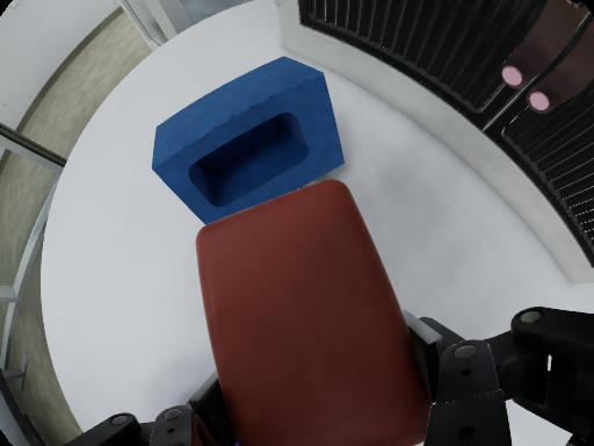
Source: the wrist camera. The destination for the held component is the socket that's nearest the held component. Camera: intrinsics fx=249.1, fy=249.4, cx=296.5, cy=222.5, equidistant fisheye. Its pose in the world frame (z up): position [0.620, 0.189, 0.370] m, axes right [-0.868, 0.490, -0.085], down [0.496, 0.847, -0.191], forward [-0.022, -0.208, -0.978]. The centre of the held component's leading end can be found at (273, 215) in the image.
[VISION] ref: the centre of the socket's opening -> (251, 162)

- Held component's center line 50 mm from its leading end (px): (306, 332)
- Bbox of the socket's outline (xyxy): [182, 107, 311, 211]
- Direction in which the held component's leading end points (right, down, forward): [-0.27, -0.84, 0.46]
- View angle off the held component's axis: 59°
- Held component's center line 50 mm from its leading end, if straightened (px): (327, 319)
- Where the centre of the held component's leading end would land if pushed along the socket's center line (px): (245, 161)
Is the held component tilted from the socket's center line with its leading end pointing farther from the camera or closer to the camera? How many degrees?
Closer, 10°
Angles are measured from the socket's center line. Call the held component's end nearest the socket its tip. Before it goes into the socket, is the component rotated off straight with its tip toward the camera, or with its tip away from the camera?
It's rotated with its tip toward the camera.
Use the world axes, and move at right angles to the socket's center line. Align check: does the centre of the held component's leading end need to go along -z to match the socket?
Yes
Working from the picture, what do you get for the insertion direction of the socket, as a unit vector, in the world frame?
[0.00, -0.90, -0.43]
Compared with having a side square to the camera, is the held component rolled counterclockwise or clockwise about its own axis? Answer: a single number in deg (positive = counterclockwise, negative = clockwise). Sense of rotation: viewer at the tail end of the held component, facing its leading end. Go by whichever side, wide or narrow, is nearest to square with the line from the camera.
10
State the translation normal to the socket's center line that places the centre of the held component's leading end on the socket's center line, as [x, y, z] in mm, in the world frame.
[-2.5, 1.1, -2.4]
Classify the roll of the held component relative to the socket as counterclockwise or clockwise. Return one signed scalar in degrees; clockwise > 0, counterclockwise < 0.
1
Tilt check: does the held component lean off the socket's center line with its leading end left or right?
Right
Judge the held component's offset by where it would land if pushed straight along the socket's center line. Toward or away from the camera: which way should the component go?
Away from the camera
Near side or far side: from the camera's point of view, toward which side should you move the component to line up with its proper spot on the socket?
Far side
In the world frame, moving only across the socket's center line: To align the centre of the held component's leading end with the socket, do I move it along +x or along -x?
-x
